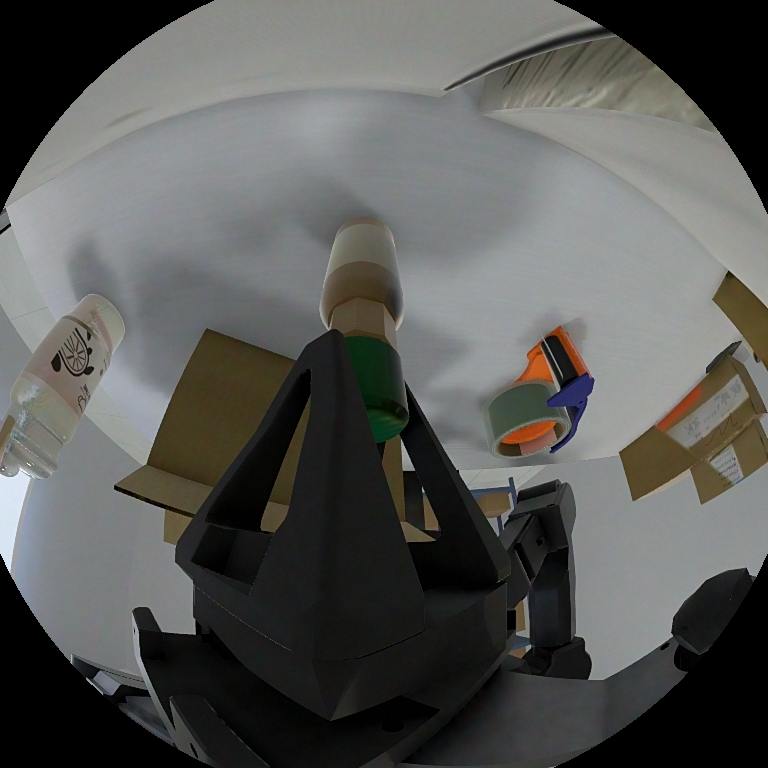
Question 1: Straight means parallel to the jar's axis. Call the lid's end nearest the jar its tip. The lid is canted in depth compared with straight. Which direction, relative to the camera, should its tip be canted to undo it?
Away from the camera

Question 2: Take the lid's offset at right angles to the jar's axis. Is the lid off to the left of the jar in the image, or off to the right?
It's off to the left.

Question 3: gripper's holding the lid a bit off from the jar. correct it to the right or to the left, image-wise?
to the right

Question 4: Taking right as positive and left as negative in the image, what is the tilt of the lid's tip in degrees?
-3°
